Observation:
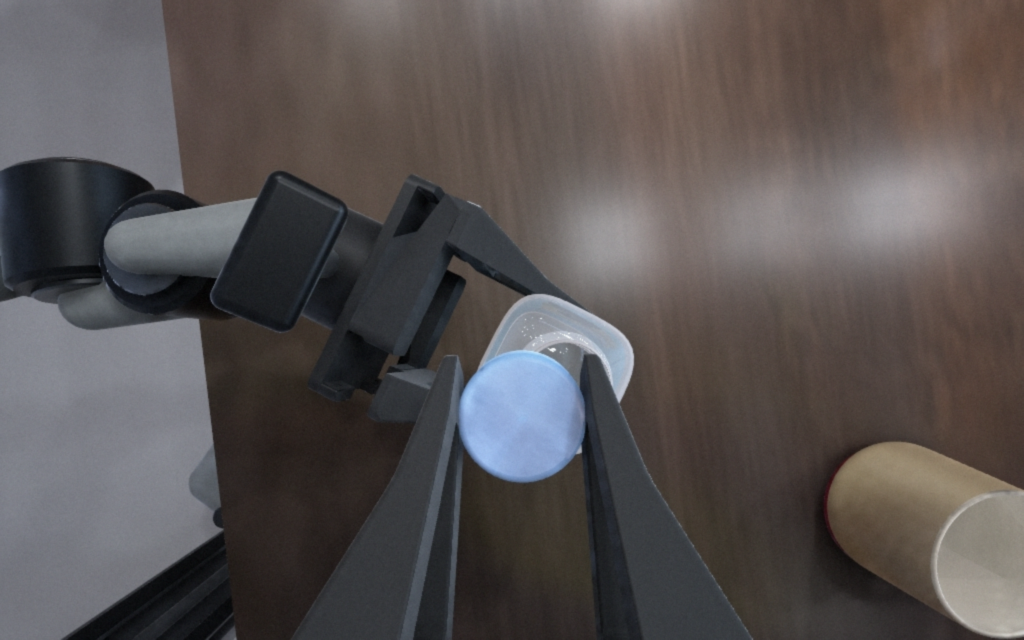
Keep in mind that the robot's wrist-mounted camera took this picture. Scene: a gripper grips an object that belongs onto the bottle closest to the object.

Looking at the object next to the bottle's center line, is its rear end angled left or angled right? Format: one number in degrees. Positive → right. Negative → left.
-1.1

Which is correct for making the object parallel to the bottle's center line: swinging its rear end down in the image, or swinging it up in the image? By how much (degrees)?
0.3 deg up

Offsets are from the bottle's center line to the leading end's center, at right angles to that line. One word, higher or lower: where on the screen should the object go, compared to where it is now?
higher
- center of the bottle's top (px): [566, 386]
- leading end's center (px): [522, 408]
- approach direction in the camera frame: [0.01, 0.02, 1.00]
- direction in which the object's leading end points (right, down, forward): [0.03, 0.02, 1.00]

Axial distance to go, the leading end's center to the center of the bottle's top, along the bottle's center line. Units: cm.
Can't tell exactly when looking along the axis: probably 0.6 to 2.2 cm. A side view would settle it.
